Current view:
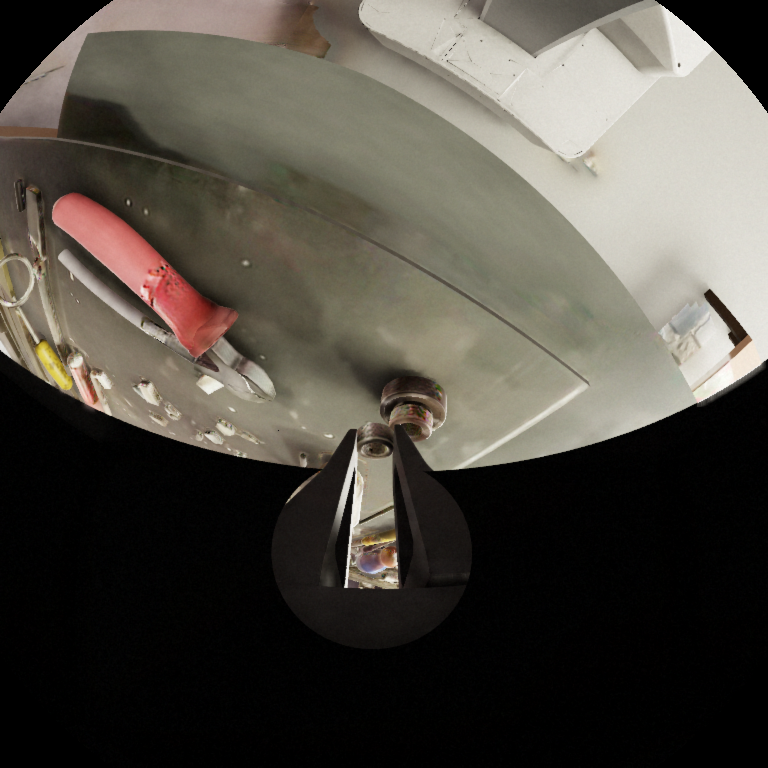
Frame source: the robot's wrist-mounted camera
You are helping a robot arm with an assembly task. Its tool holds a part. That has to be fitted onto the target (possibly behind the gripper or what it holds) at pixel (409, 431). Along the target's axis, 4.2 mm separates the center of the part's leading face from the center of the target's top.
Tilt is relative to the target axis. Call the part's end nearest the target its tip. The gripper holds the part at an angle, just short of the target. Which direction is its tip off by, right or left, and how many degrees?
Left, 9 degrees
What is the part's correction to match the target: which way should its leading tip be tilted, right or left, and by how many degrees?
Right, 9 degrees
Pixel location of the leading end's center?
(375, 432)
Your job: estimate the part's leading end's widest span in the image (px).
38
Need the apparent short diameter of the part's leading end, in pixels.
22
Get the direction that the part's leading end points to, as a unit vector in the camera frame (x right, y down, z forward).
[0.00, -0.72, 0.70]
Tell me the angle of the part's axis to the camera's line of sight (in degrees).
54
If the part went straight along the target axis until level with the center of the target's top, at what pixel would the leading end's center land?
(377, 424)
